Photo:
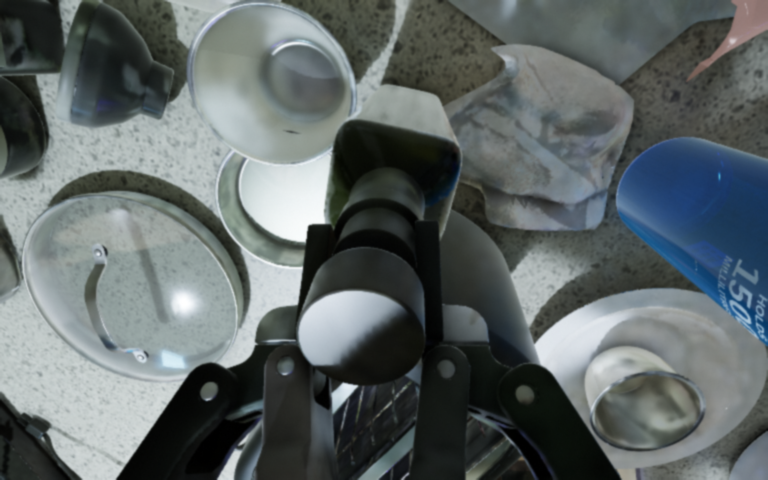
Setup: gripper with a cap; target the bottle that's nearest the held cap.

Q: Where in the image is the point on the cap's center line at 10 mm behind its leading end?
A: (364, 316)
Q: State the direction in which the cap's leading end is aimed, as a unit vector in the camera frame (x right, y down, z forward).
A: [0.07, -0.49, 0.87]
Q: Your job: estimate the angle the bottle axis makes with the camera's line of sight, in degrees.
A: 29
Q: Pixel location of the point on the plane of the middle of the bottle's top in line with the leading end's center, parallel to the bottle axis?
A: (371, 279)
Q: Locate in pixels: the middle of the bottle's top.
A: (373, 269)
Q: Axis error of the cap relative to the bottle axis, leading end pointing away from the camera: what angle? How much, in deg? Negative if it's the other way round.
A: -4
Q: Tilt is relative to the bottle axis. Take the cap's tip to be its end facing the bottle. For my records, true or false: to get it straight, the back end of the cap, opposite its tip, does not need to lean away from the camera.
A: True
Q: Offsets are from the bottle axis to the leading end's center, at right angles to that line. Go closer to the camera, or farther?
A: Closer.
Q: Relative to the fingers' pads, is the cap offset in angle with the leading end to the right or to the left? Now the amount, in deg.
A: 0°
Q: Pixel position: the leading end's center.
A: (368, 292)
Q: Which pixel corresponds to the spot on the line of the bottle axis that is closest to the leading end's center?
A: (370, 282)
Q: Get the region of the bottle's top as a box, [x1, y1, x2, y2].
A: [330, 229, 416, 306]
